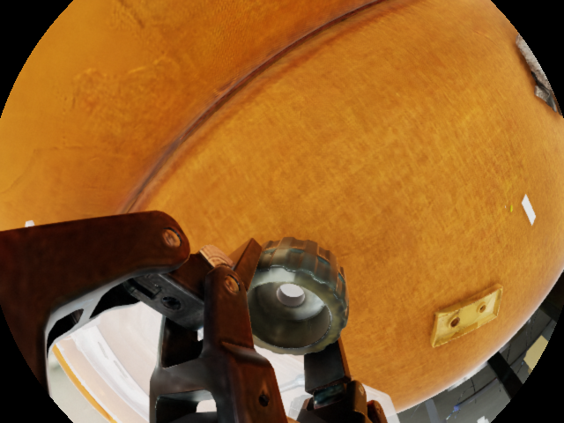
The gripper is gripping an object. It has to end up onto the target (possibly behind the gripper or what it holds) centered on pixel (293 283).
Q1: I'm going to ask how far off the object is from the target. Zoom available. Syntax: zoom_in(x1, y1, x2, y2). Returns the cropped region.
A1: zoom_in(210, 180, 360, 330)
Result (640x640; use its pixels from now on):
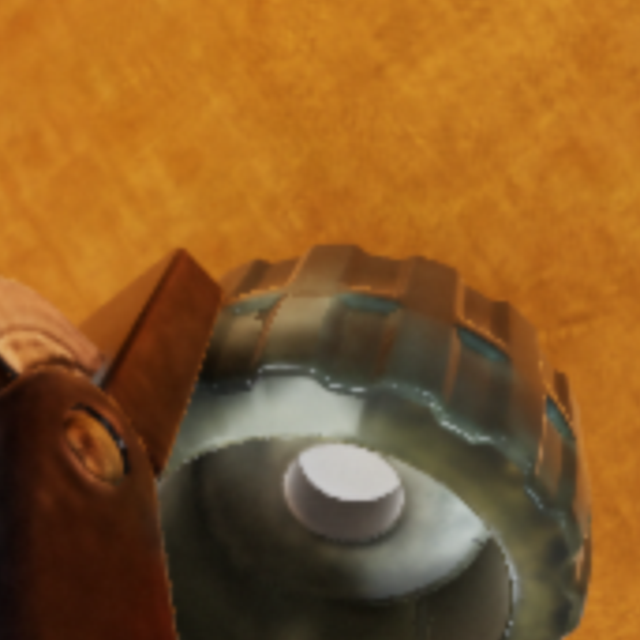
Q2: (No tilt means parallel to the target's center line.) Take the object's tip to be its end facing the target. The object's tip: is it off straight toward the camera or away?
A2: Toward, by 4.0°.
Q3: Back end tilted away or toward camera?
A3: away
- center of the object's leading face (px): [354, 452]
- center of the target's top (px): [353, 442]
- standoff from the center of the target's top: 2 mm
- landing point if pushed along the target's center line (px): [356, 444]
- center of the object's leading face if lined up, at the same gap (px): [351, 449]
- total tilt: 4.2°
